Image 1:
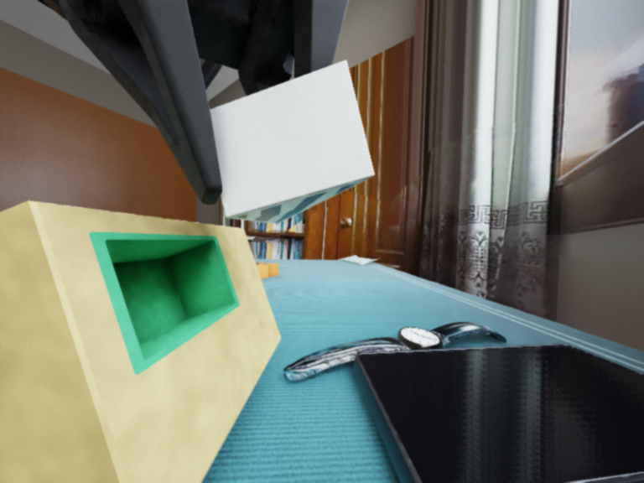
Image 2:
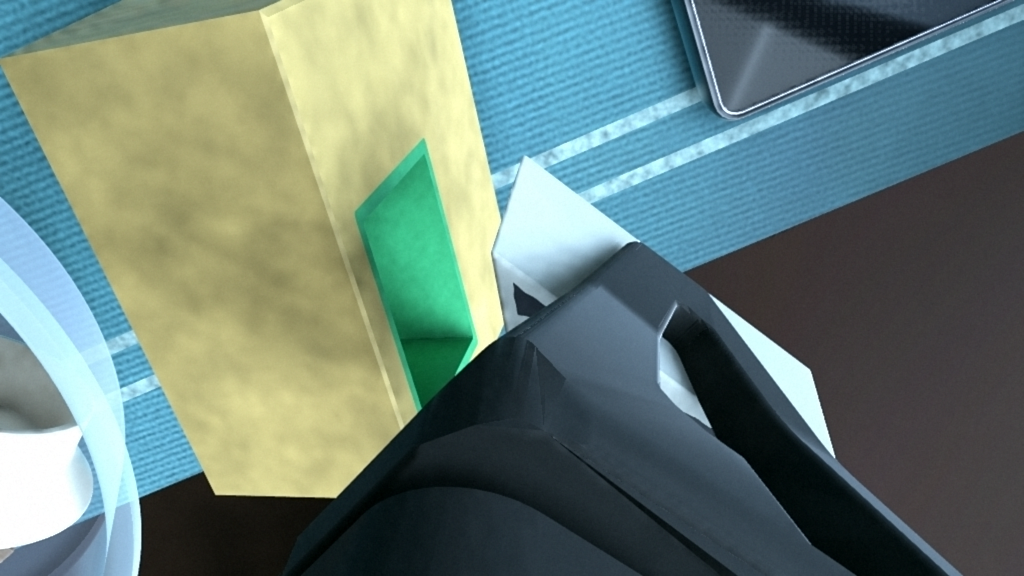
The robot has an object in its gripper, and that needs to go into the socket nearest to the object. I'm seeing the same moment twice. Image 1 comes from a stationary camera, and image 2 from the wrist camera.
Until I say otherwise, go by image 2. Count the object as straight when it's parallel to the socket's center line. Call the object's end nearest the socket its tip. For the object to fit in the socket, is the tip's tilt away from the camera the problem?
No

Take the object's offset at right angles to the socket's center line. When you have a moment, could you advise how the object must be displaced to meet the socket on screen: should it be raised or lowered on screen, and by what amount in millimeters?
Raised, 7.2 mm

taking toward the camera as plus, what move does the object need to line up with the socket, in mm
-27.2 mm

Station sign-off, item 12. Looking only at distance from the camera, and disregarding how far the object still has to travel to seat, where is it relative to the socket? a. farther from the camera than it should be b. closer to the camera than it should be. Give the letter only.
b
